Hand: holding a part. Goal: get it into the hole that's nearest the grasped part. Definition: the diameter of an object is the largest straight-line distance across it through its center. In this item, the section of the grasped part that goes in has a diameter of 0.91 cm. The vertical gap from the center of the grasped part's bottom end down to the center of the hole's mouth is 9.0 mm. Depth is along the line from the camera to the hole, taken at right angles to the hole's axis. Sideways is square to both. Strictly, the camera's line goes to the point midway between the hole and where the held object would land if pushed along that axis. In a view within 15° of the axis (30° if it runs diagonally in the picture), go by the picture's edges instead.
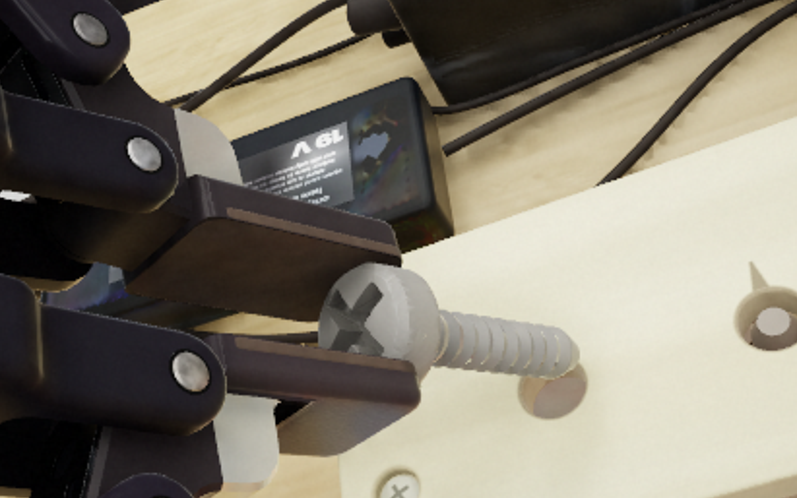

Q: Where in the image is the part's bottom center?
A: [567, 354]
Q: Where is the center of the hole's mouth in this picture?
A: [552, 386]
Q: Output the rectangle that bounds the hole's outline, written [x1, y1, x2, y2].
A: [519, 356, 585, 417]
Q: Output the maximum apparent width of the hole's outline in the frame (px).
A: 67
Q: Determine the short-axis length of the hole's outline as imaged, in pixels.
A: 58
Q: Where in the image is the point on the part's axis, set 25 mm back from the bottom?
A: [470, 342]
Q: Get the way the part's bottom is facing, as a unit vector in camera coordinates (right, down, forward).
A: [0.73, 0.15, 0.67]
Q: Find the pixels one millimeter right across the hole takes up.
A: 5.5
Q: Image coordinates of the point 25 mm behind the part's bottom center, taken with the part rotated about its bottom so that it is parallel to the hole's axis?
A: [524, 281]
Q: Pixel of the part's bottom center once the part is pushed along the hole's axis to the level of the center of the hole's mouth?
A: [580, 377]
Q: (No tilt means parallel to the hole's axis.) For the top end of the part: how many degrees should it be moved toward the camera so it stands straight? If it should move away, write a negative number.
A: -6°
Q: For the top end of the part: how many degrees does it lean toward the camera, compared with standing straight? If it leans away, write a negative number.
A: +6°
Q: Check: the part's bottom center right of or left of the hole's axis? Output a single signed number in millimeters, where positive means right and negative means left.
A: 5.2
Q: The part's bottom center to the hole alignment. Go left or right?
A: left
